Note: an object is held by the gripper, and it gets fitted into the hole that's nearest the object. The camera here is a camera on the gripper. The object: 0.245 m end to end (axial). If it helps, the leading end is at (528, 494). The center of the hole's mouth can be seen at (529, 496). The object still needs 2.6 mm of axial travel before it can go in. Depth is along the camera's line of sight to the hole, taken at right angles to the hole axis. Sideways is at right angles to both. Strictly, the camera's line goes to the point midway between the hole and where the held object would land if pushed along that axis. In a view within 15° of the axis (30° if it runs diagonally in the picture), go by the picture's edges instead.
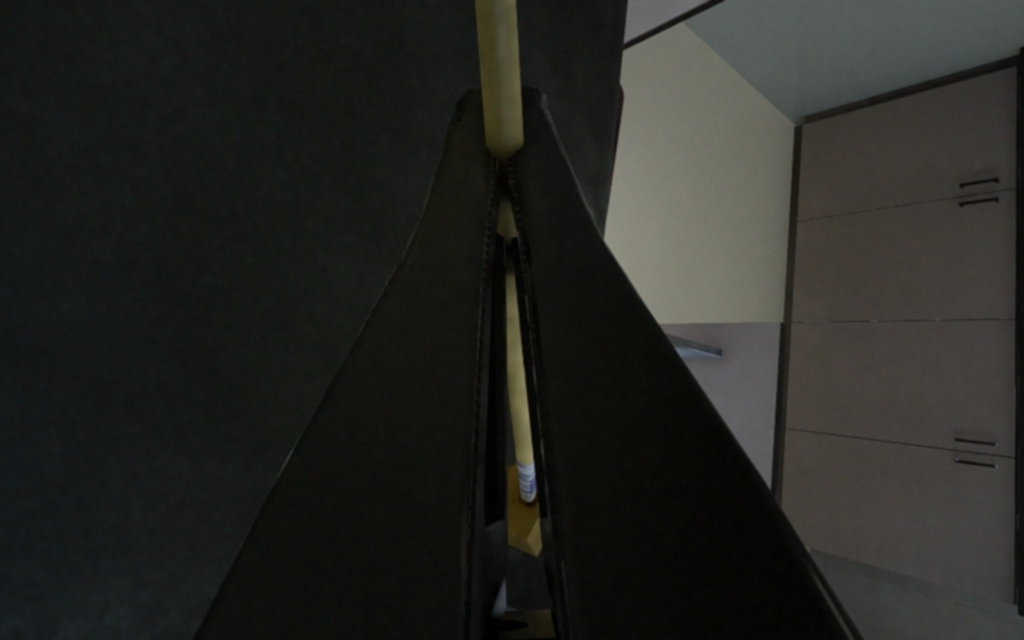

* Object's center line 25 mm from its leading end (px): (527, 483)
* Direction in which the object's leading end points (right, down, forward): [0.04, 0.48, 0.88]
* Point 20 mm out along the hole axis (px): (524, 485)
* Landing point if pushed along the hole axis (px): (528, 496)
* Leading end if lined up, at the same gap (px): (528, 495)
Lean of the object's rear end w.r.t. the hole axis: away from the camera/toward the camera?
Toward
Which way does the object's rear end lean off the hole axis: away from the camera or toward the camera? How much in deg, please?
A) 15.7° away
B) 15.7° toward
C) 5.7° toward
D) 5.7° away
C
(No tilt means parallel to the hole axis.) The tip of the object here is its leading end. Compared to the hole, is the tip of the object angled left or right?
Left.
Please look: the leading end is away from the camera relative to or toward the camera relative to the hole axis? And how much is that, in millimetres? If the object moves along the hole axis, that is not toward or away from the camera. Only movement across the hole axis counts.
0 mm
